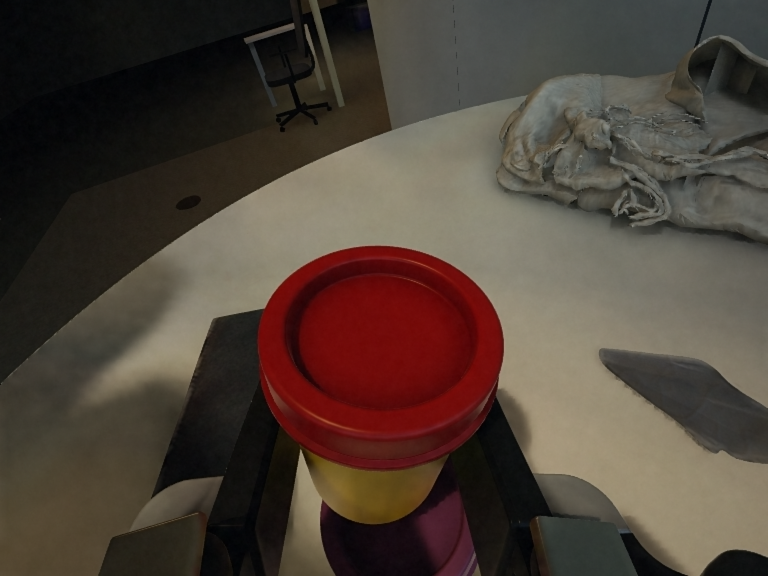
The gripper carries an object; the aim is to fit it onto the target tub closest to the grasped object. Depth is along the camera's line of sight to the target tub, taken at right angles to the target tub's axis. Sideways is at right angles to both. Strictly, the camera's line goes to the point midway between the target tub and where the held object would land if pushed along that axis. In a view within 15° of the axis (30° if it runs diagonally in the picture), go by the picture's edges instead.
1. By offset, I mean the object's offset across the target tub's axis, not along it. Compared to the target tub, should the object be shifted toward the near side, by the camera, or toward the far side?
Toward the near side, 9.5 mm.
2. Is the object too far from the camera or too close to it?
Too far from the camera, by 9.5 mm.
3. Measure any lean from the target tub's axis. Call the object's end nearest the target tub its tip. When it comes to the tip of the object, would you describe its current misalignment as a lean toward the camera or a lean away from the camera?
Away
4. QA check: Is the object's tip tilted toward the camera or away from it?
The tip is tilted 7.8° away from the camera.
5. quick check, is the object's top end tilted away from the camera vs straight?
no
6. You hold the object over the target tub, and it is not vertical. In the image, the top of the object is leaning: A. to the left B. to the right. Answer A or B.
B
